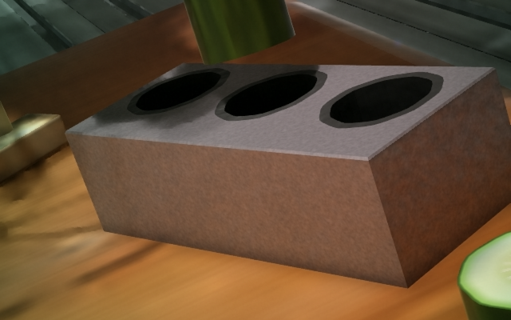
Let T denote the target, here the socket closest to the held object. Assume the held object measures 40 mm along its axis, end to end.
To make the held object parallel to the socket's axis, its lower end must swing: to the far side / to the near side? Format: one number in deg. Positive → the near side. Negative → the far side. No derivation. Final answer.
-10.0
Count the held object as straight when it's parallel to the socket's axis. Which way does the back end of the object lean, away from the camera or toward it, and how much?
Away from the camera, 10.0 degrees.
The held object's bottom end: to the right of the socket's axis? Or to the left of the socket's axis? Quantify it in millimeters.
Left, 1.7 mm
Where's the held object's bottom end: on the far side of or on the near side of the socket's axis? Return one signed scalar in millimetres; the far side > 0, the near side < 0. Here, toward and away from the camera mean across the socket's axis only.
2.8
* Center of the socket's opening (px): (270, 94)
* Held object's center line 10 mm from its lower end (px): (238, 15)
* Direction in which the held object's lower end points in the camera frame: [0.30, 0.94, 0.18]
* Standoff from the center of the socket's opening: 13.8 mm
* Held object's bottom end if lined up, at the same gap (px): (255, 50)
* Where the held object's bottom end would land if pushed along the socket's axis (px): (263, 93)
